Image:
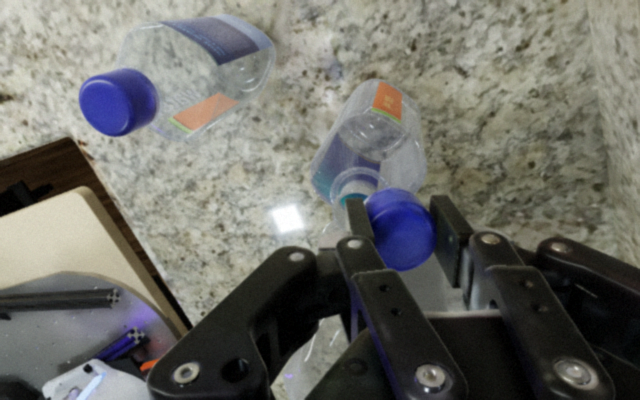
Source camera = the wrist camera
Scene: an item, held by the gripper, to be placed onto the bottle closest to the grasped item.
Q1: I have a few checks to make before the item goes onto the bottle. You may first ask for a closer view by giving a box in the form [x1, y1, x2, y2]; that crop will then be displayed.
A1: [310, 110, 520, 320]
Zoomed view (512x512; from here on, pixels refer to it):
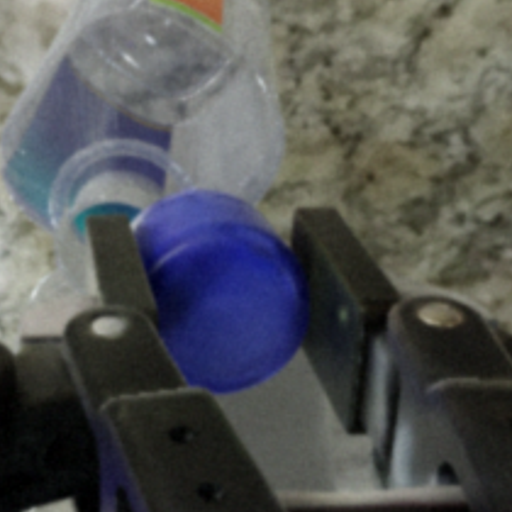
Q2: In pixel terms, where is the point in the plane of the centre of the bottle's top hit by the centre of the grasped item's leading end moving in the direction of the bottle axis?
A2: x=199, y=233
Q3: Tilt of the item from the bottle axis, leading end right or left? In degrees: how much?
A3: left, 10°
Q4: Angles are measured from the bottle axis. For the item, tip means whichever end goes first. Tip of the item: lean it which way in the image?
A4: Right
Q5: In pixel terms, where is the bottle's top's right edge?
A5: x=178, y=260
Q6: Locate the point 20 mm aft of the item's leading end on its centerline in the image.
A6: x=219, y=309
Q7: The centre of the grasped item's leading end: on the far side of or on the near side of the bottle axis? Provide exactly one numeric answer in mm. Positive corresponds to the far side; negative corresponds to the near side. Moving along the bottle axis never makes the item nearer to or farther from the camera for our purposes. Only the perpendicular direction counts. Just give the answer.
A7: -6.8
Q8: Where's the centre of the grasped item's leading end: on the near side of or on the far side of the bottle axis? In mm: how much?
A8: near side, 6.8 mm
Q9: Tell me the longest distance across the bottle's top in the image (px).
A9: 126 px
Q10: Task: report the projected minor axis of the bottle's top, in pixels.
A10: 108 px
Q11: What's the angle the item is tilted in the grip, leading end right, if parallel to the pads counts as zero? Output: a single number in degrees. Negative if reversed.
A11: 0
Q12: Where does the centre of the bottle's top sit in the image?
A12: x=115, y=250
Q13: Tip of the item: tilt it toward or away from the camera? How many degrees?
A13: Toward, 12°
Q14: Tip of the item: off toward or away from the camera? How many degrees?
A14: Away, 12°
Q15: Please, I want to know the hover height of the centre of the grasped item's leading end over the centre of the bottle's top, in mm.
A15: 14.6 mm
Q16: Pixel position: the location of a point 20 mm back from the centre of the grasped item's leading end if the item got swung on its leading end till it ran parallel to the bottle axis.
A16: x=193, y=329
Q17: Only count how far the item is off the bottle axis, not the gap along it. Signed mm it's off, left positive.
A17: -16.0 mm
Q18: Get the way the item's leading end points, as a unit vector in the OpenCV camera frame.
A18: [-0.01, -0.27, 0.96]
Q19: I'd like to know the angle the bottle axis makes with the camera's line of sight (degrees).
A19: 29°
